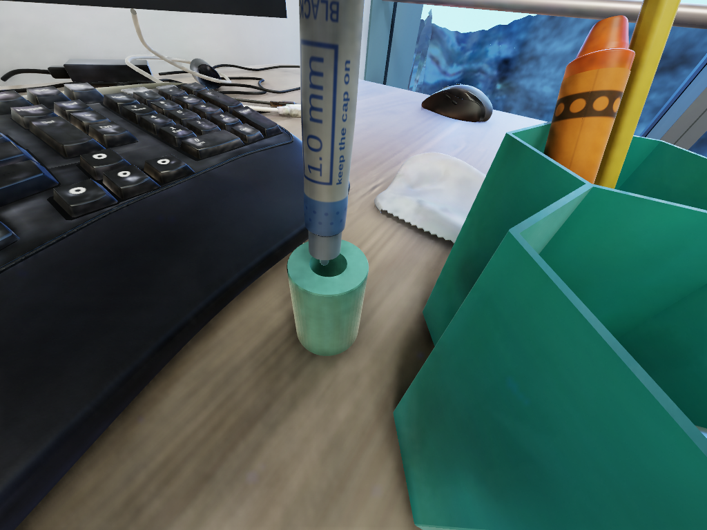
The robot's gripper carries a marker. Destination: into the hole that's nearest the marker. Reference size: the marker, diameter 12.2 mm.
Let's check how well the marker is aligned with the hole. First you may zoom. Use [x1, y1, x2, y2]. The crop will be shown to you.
[230, 130, 440, 340]
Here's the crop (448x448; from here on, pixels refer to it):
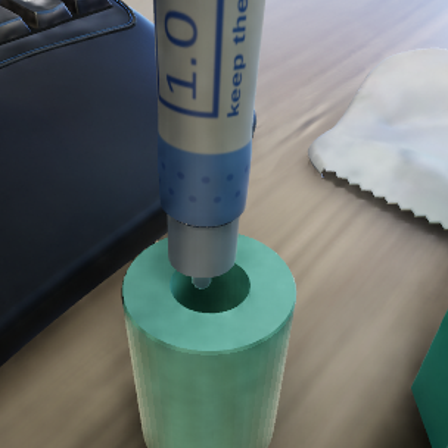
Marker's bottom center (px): [201, 286]
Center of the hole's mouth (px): [210, 283]
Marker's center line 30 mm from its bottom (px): [207, 109]
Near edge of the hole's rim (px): [210, 313]
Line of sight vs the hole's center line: 45 degrees
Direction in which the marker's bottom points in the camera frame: [-0.10, 0.73, 0.67]
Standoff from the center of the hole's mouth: 2 mm
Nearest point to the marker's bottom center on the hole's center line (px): [210, 275]
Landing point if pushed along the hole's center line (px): [201, 295]
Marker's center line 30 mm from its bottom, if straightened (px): [200, 113]
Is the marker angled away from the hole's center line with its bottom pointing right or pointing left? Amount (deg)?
Left, 2 degrees
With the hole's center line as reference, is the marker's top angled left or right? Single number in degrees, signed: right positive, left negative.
2
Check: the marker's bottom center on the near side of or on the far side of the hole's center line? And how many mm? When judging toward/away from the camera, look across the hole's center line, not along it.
Near side, 3 mm
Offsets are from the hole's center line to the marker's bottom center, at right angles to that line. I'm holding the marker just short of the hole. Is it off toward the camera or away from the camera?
It's off toward the camera.
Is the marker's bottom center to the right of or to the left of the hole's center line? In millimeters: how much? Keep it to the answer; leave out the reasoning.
Left, 1 mm
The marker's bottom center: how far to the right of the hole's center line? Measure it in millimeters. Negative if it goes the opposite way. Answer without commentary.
-1
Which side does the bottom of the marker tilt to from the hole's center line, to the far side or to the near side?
Near side
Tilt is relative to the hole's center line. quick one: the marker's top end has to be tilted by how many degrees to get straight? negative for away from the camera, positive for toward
+2°
